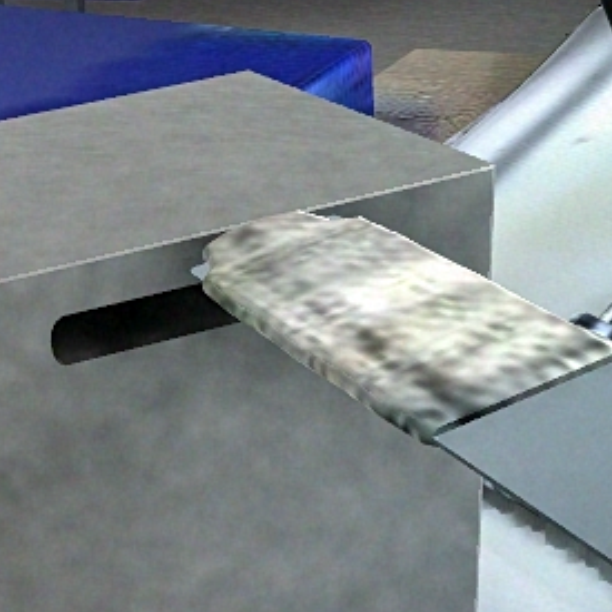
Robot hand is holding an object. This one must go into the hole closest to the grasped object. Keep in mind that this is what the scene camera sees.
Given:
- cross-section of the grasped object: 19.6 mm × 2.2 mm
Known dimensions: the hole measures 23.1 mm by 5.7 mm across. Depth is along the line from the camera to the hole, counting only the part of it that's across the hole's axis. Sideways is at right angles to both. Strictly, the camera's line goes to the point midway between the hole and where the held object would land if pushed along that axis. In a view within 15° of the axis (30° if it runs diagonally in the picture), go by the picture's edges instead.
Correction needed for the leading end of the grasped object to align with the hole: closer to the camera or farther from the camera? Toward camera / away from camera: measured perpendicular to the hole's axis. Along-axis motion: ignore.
Closer
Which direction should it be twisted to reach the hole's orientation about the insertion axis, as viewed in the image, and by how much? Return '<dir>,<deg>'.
clockwise,8
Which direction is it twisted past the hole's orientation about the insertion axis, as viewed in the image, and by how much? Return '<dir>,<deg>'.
counterclockwise,8
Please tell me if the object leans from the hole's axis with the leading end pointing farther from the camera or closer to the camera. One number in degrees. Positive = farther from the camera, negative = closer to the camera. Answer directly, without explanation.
-1
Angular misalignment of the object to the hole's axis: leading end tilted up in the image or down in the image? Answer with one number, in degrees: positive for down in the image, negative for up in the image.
0
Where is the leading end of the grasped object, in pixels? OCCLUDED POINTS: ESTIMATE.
[246, 232]
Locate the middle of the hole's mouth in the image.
[152, 319]
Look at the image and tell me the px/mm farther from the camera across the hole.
8.0
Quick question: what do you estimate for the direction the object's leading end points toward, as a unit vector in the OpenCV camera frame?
[-0.31, -0.36, 0.88]
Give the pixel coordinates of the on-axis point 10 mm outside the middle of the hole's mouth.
[196, 354]
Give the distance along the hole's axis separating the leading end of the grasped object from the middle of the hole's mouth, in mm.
0.4
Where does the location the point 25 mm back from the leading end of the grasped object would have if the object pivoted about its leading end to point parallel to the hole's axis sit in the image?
[385, 313]
